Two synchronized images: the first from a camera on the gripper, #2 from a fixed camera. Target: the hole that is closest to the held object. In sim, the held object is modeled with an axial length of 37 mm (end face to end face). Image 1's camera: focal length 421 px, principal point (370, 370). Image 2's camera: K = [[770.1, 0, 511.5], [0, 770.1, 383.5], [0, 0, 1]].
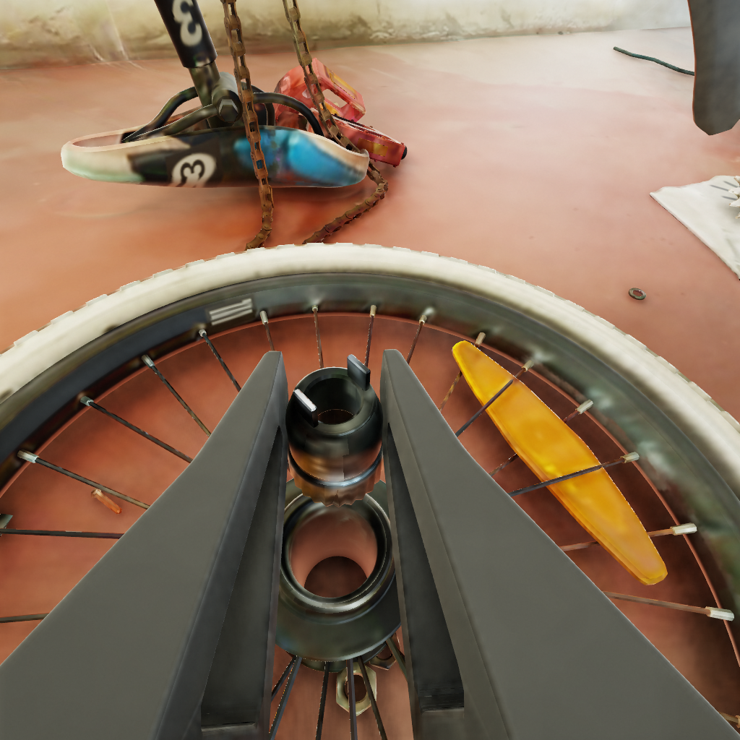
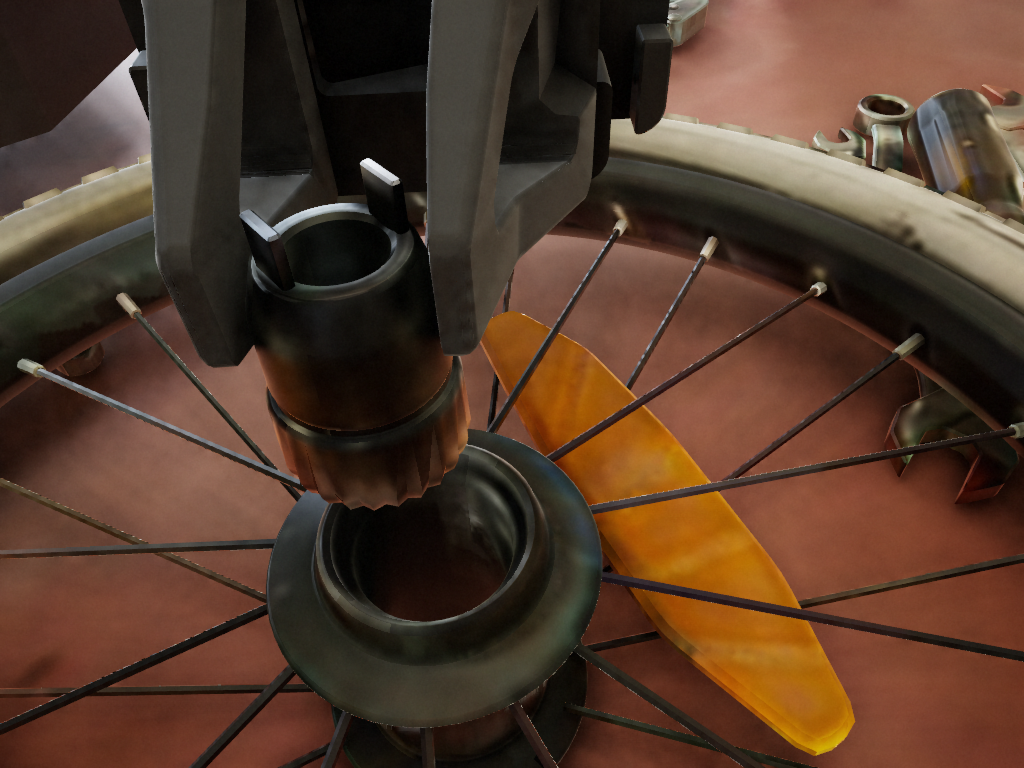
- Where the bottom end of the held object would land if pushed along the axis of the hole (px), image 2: (413, 572)
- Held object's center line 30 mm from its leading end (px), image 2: (336, 255)
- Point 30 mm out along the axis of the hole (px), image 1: (329, 504)
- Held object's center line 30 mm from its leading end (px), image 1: (333, 400)

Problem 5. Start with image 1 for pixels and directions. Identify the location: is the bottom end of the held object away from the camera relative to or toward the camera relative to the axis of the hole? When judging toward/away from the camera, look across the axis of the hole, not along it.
Away
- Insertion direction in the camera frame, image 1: [-0.04, 0.63, 0.77]
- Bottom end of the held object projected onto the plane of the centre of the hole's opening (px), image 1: (339, 513)
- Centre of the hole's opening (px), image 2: (429, 526)
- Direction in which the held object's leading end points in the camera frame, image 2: [0.03, 0.69, 0.72]
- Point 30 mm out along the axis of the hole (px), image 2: (405, 409)

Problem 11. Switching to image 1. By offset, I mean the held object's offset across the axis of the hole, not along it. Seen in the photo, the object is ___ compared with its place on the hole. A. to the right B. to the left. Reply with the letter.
A

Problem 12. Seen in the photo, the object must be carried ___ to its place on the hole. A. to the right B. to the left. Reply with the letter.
B

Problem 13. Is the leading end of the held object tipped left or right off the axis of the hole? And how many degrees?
Right, 1°

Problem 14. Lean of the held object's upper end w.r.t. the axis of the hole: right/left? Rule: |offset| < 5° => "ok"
ok
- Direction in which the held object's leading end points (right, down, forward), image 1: [-0.03, 0.63, 0.78]
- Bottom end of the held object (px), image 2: (380, 442)
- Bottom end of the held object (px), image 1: (337, 466)

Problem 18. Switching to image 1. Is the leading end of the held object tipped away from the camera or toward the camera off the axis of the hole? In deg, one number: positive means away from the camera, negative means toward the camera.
0
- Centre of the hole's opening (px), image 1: (332, 542)
